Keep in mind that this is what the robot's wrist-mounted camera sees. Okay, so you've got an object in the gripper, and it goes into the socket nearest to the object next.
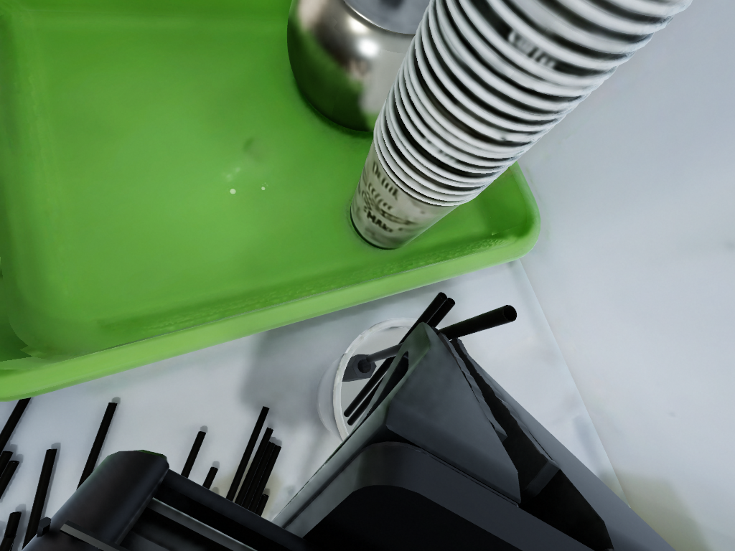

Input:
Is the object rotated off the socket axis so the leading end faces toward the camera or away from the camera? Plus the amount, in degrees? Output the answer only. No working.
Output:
0°
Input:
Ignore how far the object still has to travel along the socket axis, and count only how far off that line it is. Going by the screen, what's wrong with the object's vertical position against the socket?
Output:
It's high
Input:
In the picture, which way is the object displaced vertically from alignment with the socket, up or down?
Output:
Up
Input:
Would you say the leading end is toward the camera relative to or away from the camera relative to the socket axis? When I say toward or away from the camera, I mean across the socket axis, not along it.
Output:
Away
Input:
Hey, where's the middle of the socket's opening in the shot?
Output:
(364, 365)
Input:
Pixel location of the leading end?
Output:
(370, 358)
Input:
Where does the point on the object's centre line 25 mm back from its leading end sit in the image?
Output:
(385, 353)
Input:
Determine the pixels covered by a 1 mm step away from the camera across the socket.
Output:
1.8
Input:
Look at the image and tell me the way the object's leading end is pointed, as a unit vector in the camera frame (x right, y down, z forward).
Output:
[-0.29, 0.30, 0.91]
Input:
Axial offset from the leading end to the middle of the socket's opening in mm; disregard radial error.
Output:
2 mm
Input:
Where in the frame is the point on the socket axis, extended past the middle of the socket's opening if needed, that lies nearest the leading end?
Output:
(365, 365)
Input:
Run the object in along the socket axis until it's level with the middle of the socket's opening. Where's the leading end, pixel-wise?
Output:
(368, 359)
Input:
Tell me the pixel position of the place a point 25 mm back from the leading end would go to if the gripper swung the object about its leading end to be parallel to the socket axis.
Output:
(386, 353)
